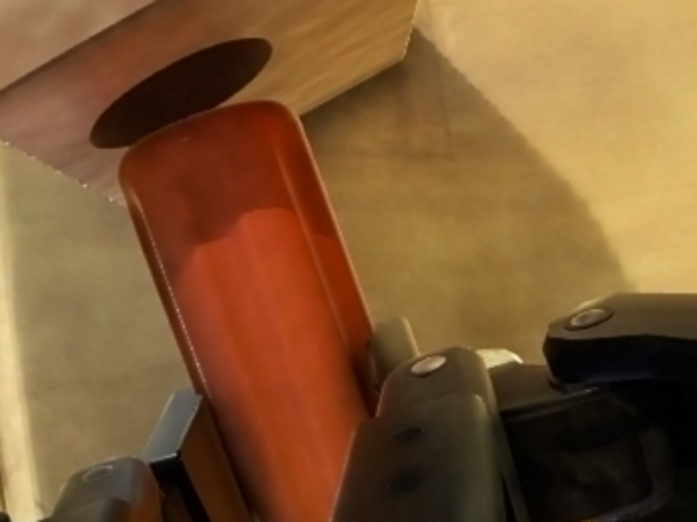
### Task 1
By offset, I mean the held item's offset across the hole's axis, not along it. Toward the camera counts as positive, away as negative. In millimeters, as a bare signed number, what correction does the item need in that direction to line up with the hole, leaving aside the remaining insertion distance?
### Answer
3
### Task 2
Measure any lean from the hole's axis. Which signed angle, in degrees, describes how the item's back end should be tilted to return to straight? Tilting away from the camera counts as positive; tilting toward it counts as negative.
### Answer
-6°
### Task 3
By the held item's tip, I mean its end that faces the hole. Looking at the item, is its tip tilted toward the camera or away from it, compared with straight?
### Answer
toward
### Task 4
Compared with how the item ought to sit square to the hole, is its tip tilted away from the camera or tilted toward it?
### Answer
Toward it
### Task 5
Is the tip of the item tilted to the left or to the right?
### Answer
The tip is tilted to the right.
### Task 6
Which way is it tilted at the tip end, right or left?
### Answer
right
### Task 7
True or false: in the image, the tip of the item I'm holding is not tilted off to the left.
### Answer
True
